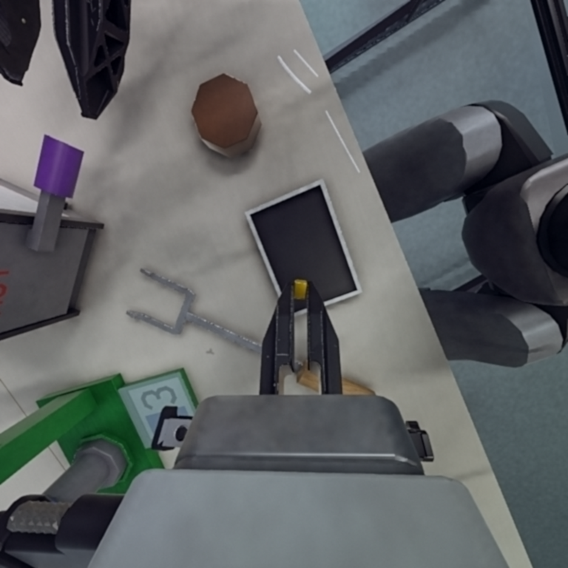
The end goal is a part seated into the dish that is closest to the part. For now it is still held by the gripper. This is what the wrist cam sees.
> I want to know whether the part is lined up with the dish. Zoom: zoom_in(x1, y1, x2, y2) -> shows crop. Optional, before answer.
zoom_in(200, 80, 470, 350)
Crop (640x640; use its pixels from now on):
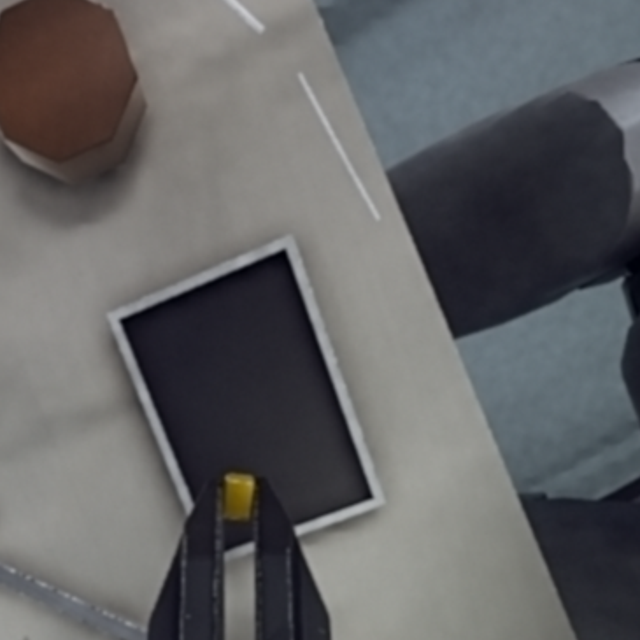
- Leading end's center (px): (238, 493)
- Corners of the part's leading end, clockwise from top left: (226, 472), (255, 476), (250, 514), (222, 510)
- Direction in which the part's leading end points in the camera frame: [0.08, -0.19, 0.98]
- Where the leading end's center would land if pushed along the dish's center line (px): (238, 475)
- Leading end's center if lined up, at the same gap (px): (250, 414)
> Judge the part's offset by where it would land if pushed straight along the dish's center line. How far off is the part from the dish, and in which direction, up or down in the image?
22.0 mm down
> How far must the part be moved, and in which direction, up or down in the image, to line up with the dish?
22.0 mm up
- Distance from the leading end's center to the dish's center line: 22.2 mm
